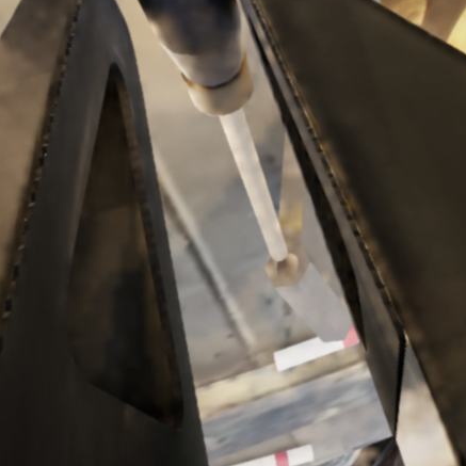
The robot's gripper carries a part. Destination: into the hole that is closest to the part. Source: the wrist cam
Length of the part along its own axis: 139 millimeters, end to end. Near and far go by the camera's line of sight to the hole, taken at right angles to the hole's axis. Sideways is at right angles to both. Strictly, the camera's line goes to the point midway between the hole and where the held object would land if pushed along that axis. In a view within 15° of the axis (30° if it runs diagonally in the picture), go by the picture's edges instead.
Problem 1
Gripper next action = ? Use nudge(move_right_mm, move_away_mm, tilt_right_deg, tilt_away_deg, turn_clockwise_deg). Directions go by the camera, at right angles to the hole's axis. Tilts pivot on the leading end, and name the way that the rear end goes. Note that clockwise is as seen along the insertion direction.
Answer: nudge(-0.3, 2.7, -7, 12, 0)

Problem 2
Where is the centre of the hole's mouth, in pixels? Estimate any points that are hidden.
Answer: (287, 265)

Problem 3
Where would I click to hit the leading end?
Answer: (279, 253)

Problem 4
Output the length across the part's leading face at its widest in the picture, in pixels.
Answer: 18 px

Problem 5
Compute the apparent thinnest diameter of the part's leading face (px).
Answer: 16 px

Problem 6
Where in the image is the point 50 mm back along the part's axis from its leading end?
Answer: (246, 163)

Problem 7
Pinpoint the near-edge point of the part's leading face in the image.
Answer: (284, 259)

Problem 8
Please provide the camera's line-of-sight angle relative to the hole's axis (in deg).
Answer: 32°

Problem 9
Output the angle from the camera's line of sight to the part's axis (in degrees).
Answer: 22°

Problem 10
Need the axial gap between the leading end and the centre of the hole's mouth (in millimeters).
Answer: 11.2 mm

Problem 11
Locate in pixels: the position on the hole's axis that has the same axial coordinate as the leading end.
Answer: (272, 247)

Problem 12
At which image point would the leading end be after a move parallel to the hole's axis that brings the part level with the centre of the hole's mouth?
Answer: (293, 271)

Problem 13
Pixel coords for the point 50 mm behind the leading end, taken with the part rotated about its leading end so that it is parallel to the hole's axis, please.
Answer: (195, 150)

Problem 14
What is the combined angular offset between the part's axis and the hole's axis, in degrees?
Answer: 14°
